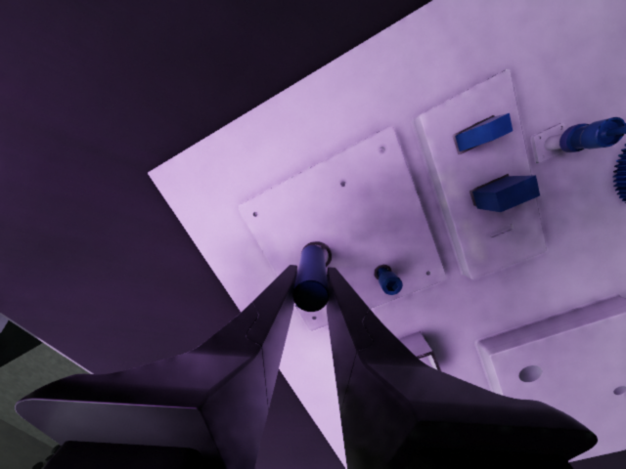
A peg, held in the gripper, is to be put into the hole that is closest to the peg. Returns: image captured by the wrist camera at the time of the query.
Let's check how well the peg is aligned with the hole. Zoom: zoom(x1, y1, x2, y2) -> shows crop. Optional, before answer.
zoom(260, 210, 360, 310)
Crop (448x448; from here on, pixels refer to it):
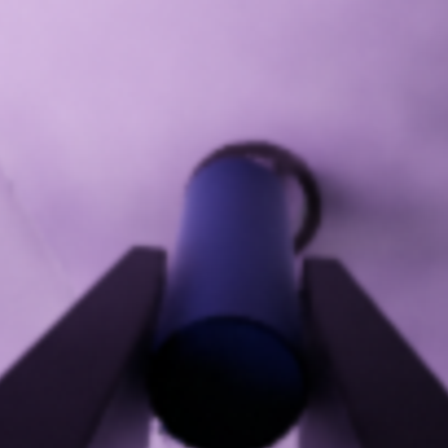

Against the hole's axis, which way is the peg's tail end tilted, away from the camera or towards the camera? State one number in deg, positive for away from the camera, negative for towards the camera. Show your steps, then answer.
If it were straight, the peg would be seen about 22° from end-on
It's seen about 22° from end-on
Its tail end leans 22 - 22 = 0°
Final answer: 0

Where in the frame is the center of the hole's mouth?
(251,208)

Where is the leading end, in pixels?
(236,204)

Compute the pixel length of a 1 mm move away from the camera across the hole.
5.9

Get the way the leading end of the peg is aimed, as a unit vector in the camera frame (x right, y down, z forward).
[0.01, -0.26, 0.96]

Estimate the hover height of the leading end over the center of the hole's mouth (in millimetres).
2.4 mm

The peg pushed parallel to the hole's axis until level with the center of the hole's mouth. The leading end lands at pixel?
(236,199)
